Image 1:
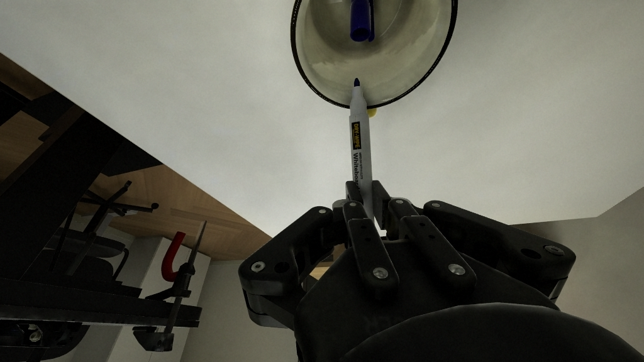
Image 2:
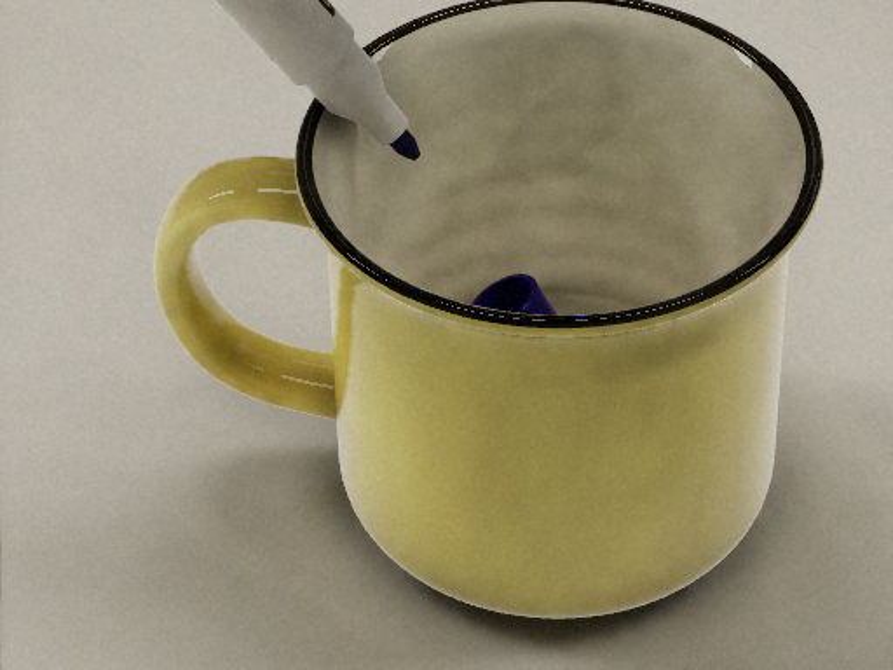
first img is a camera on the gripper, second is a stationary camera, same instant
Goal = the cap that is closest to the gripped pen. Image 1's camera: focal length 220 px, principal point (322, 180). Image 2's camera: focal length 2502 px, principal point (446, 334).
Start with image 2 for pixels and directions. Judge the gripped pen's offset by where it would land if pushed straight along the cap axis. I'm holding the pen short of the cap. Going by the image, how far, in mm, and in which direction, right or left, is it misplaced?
2 mm, right

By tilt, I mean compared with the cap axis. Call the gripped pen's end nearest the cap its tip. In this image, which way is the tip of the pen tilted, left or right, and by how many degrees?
Right, 8 degrees

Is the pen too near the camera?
No

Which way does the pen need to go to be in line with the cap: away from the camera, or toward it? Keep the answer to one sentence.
It needs to go toward the camera.

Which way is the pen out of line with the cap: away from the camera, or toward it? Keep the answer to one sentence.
It is out of line away from the camera.
